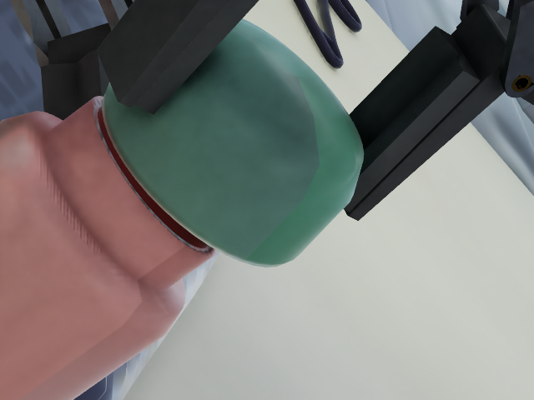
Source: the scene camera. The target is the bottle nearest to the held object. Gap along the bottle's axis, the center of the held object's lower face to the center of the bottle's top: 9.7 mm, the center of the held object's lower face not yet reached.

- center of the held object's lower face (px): (201, 172)
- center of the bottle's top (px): (155, 176)
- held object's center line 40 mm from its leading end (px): (294, 78)
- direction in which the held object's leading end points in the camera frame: [-0.66, 0.64, 0.39]
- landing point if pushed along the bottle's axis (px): (174, 192)
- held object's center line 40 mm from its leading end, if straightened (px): (313, 91)

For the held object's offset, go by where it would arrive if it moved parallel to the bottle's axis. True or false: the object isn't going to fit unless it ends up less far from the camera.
True

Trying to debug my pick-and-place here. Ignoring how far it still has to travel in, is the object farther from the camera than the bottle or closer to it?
Farther

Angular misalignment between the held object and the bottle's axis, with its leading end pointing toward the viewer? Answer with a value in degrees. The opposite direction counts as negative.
-9.8

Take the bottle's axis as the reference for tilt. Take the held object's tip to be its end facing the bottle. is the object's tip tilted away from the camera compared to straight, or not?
yes

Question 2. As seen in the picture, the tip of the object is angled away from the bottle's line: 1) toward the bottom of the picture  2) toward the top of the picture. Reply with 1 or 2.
1
